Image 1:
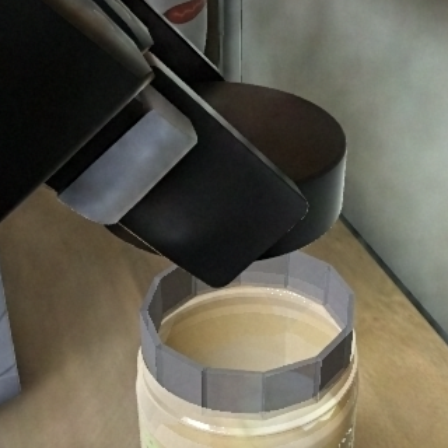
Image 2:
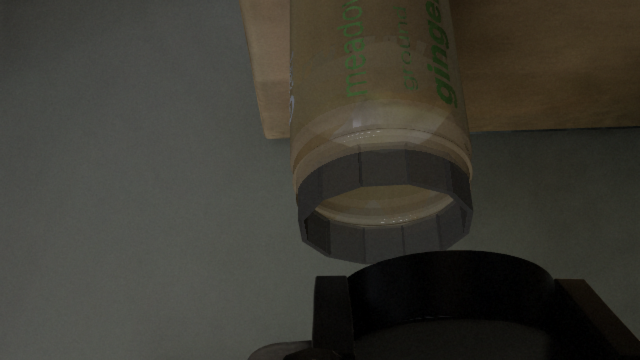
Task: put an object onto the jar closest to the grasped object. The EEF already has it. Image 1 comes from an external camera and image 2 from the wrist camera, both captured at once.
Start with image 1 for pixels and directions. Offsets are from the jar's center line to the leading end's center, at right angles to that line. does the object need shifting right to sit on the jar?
yes
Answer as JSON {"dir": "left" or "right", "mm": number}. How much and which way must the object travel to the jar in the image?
{"dir": "right", "mm": 6.2}
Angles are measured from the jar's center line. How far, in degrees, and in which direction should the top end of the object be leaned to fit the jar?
2° to the left
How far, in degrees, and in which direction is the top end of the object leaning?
2° to the right
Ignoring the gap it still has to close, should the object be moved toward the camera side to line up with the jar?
Yes
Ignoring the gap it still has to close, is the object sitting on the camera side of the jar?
No
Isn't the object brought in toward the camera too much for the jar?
No
